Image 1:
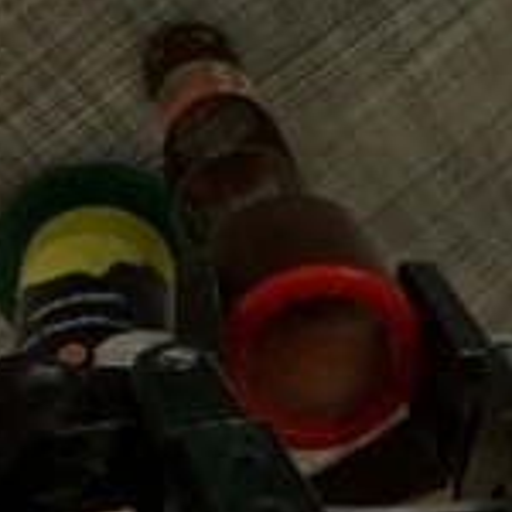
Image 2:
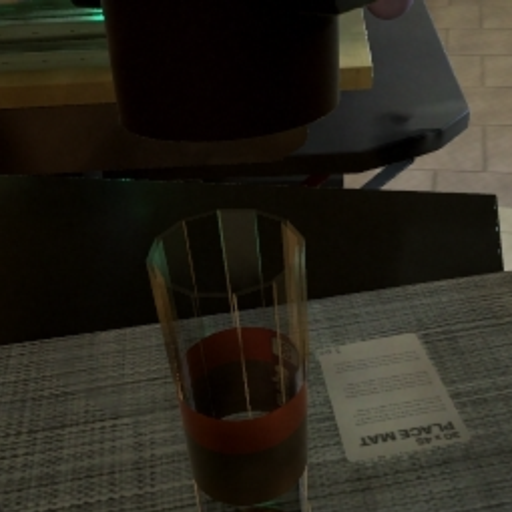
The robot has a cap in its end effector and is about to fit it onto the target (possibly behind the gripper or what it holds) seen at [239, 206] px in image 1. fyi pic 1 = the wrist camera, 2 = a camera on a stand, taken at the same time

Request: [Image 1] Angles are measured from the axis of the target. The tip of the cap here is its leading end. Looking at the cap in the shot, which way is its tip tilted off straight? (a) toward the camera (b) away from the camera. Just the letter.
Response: b
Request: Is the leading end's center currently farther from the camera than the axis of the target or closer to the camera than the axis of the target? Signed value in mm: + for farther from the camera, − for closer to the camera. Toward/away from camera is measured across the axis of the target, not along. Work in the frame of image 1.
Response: 2.8
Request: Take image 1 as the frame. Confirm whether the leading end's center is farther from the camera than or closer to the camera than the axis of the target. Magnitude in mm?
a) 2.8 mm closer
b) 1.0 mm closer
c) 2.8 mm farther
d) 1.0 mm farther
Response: c
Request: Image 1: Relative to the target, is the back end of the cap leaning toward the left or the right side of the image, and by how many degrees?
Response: Toward the left side, 2 degrees
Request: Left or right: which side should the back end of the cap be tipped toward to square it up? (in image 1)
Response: Right
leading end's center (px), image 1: (288, 279)
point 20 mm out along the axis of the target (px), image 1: (252, 248)
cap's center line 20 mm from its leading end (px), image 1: (300, 324)
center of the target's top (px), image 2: (225, 249)
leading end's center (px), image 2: (230, 107)
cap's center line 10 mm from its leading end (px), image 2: (223, 47)
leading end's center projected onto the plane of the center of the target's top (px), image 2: (246, 257)
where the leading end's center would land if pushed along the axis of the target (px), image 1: (263, 209)
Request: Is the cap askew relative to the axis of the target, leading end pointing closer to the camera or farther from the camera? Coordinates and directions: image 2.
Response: closer
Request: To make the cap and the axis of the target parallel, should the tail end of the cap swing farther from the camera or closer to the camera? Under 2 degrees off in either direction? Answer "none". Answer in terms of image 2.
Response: closer
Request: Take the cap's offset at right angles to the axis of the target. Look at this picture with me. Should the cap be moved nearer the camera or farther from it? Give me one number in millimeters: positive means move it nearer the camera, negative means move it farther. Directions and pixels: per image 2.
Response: -4.0 mm
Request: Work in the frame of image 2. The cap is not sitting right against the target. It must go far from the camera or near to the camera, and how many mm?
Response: Far from the camera, by 4.0 mm.
